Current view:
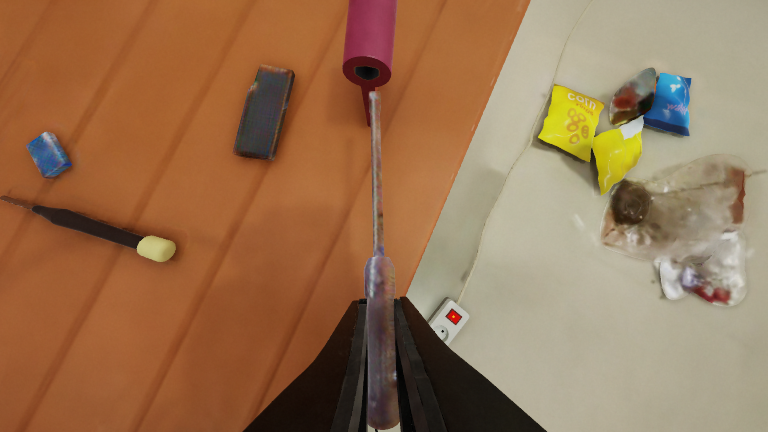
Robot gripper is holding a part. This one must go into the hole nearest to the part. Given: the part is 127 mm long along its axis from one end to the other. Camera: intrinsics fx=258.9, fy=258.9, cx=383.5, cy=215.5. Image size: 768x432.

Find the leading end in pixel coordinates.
(374, 92)
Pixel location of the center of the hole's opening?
(366, 73)
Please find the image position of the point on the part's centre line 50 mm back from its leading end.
(377, 199)
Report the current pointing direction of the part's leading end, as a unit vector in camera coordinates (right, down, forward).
[-0.03, -0.97, 0.24]
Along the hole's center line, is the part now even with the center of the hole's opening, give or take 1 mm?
no
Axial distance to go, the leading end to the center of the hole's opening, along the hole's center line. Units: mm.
6.8 mm
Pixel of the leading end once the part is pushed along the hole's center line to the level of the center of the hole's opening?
(375, 78)
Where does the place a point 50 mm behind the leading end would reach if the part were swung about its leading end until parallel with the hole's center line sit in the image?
(364, 203)
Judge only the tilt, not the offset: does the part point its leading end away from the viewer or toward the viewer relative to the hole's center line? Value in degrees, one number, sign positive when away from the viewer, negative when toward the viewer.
10
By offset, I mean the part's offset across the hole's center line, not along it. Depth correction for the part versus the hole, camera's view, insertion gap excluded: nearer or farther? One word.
nearer
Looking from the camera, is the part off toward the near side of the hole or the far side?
Far side
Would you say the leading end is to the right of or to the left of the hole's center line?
right
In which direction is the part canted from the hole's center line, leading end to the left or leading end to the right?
left
